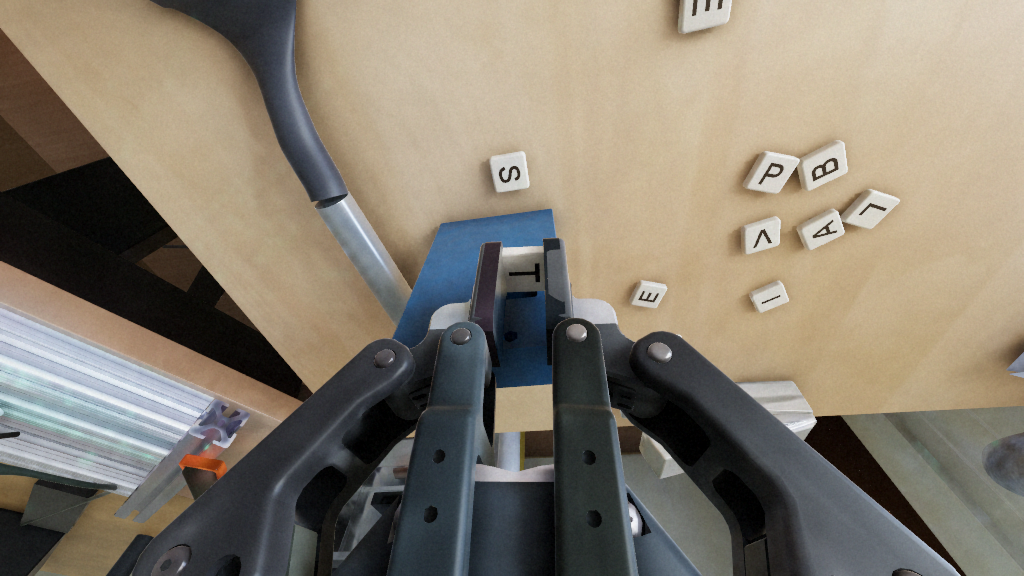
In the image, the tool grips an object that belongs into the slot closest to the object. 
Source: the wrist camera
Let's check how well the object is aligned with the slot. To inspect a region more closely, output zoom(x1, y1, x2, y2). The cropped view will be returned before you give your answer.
zoom(460, 190, 610, 340)
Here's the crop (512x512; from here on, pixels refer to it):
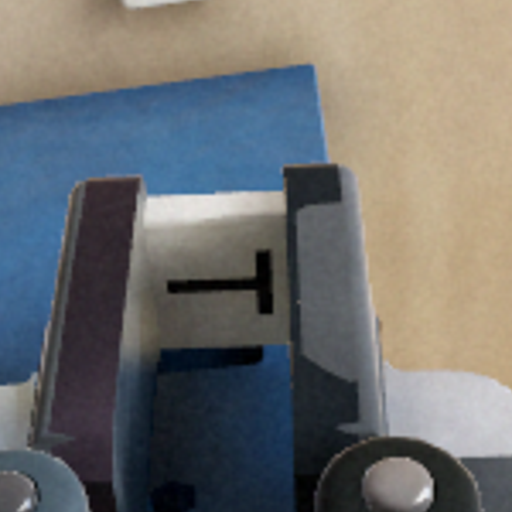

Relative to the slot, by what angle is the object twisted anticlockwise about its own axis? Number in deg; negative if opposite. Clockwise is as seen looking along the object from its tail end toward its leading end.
-1

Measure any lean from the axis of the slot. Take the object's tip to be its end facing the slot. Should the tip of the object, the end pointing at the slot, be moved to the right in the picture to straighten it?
Yes

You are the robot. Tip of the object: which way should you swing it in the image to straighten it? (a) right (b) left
a

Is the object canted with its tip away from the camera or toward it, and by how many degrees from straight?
Tip away from the camera, 6°

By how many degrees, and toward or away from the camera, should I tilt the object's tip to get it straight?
6 degrees, toward the camera.

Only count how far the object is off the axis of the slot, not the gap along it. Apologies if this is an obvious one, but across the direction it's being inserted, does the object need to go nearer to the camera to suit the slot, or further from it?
further

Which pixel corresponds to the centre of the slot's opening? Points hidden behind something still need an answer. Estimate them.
(178, 357)

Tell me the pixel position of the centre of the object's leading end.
(224, 338)

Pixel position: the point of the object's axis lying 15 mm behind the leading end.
(216, 234)

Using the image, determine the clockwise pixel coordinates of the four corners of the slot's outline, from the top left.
(96, 351), (263, 333), (264, 363), (92, 381)

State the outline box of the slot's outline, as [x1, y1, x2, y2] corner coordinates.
[92, 333, 264, 381]

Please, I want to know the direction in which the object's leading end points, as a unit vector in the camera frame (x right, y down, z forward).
[0.08, 0.73, 0.68]

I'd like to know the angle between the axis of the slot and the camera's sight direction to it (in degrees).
52°

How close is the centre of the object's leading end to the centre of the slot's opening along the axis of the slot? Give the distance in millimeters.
4.5 mm

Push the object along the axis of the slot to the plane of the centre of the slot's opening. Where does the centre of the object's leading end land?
(229, 368)

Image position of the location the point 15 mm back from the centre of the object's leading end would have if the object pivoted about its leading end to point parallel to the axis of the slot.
(205, 227)
